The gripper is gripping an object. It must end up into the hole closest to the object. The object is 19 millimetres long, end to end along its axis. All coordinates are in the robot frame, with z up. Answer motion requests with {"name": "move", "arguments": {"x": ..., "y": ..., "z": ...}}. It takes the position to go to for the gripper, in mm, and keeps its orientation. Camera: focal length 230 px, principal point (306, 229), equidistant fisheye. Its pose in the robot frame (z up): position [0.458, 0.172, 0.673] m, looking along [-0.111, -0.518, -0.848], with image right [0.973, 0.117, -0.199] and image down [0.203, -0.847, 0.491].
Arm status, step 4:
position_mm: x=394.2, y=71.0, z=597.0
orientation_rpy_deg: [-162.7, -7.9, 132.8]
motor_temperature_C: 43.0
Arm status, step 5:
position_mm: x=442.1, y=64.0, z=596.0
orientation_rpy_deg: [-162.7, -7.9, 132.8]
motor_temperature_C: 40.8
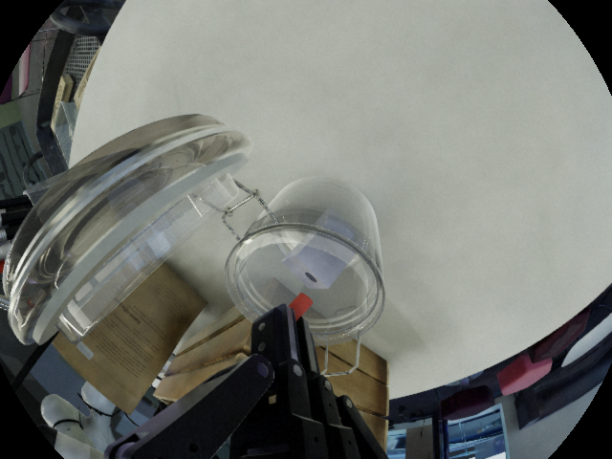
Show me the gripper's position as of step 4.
x=394.2, y=71.0, z=597.0
